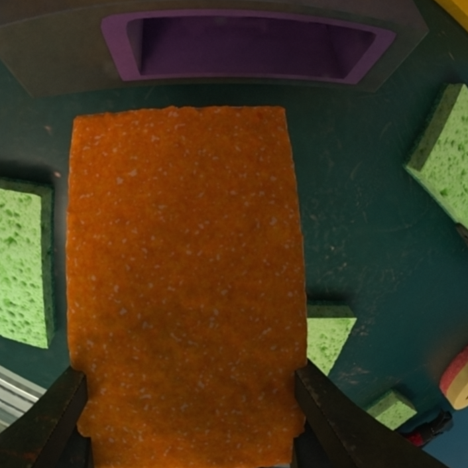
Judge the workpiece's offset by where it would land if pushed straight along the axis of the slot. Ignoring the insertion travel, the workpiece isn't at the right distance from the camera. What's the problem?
It's too far from the camera.
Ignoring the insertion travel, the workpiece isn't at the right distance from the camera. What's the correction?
Bring it closer to the camera.
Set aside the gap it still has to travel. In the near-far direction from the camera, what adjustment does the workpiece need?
Move it nearer the camera.
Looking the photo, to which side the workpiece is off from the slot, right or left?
Left
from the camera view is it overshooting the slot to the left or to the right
to the left
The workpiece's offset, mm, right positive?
-27 mm
